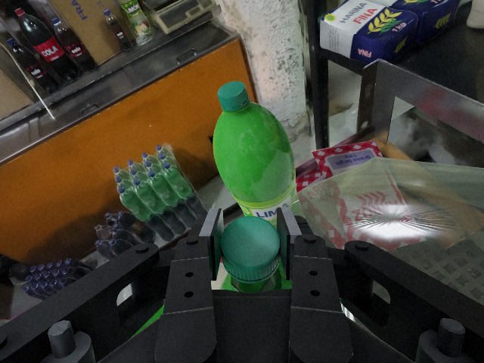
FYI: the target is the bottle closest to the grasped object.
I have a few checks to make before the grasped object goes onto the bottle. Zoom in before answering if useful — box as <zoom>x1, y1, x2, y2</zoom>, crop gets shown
<zoom>200, 200, 310, 310</zoom>
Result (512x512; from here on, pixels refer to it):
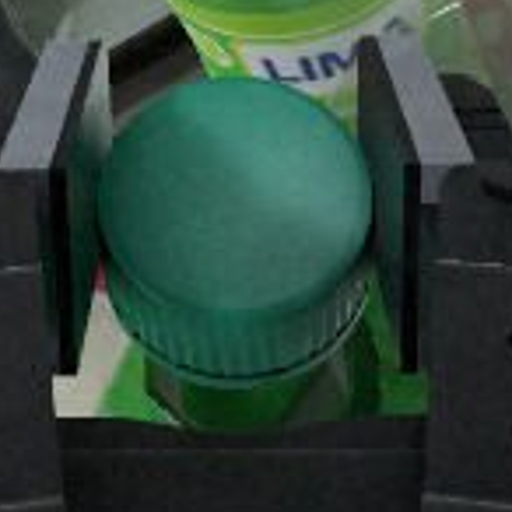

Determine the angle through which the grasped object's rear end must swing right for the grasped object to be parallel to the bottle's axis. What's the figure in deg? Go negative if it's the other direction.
-13

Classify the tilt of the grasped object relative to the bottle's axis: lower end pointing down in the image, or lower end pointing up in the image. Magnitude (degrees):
down, 1 degree

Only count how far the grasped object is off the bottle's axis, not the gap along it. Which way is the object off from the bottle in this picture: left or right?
right

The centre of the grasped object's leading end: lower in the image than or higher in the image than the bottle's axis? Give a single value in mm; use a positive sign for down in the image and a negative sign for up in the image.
-2

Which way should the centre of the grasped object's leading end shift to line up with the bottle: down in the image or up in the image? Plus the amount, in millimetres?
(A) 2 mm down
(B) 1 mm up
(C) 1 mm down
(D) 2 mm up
A

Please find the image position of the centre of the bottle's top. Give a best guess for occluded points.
(233, 339)

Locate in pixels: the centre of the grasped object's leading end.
(237, 256)

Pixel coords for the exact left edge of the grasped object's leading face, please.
(103, 258)

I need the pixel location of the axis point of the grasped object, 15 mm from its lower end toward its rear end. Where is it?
(234, 194)

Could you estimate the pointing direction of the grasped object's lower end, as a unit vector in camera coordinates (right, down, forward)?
[0.04, 0.65, 0.76]

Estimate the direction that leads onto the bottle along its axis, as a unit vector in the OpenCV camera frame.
[0.27, 0.61, 0.75]

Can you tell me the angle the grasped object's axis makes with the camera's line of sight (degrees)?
26 degrees

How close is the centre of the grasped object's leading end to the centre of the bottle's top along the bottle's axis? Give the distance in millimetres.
19 mm

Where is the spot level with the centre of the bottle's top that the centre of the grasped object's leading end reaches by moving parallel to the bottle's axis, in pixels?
(272, 317)

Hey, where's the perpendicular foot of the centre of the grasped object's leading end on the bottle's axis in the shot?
(194, 280)

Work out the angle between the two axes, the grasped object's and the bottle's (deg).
13 degrees
